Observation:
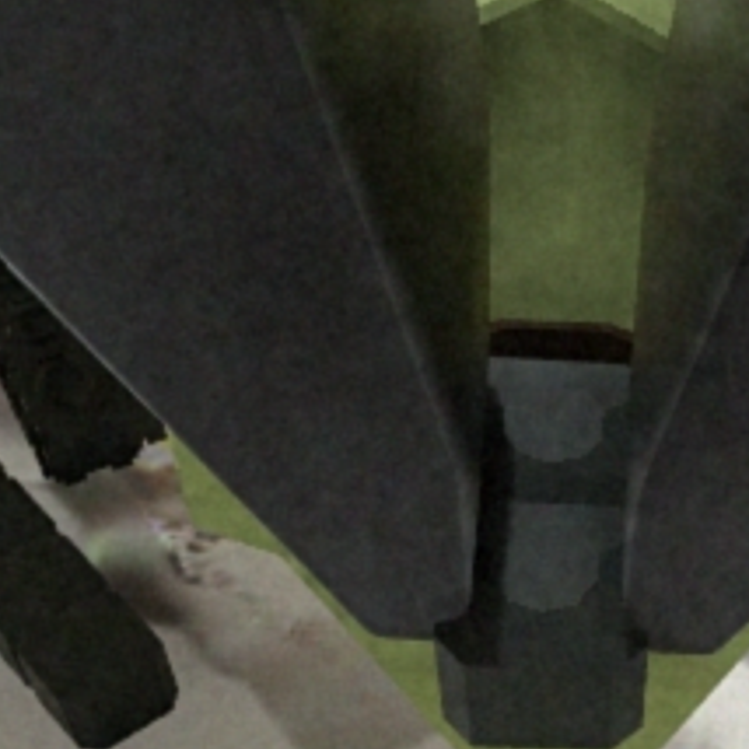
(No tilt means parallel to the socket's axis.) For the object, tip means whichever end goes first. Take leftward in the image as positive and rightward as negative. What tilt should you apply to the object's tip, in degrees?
1.7°
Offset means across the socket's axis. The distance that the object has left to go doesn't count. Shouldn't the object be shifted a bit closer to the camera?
No
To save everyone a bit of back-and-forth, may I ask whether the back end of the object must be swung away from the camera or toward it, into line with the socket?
Toward
